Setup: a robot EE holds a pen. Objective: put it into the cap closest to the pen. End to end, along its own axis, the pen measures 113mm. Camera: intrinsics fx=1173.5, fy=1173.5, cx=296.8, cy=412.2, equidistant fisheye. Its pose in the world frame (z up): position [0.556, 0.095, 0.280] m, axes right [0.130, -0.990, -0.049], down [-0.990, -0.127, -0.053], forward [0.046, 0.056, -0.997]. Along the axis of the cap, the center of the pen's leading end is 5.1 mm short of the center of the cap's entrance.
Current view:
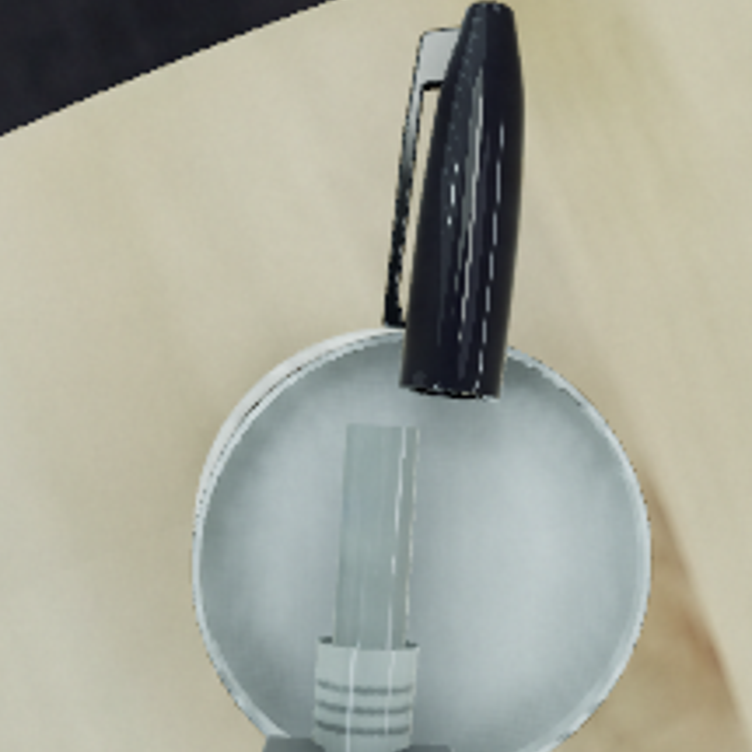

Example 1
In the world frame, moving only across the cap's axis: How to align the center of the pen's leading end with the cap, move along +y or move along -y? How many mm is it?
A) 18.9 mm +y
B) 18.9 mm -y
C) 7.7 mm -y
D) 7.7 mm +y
C
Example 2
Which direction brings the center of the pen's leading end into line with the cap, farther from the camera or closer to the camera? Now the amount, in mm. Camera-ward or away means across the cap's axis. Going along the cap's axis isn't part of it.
Hard to tell from this view: somewhere between 3.0 mm closer and 22.0 mm farther. A closer look or another angle would help.
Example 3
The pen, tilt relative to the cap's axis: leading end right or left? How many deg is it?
4° left
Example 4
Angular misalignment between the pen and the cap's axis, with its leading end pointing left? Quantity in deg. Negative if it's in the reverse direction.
+4
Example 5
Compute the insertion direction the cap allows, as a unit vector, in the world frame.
[1.00, 0.00, 0.01]
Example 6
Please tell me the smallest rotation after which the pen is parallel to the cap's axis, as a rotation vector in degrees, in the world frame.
[0, -1, -4]
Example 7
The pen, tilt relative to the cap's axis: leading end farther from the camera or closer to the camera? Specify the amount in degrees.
1° farther
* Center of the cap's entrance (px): (448, 394)
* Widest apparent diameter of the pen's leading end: 73 px
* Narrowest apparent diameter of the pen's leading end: 4 px
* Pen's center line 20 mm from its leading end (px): (372, 590)
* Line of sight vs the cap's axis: 86°
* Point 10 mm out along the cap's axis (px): (438, 475)
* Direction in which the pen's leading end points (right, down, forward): [0.06, -1.00, 0.06]
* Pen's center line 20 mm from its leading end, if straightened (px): (360, 588)
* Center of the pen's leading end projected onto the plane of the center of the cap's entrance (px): (387, 386)
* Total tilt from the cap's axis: 4°
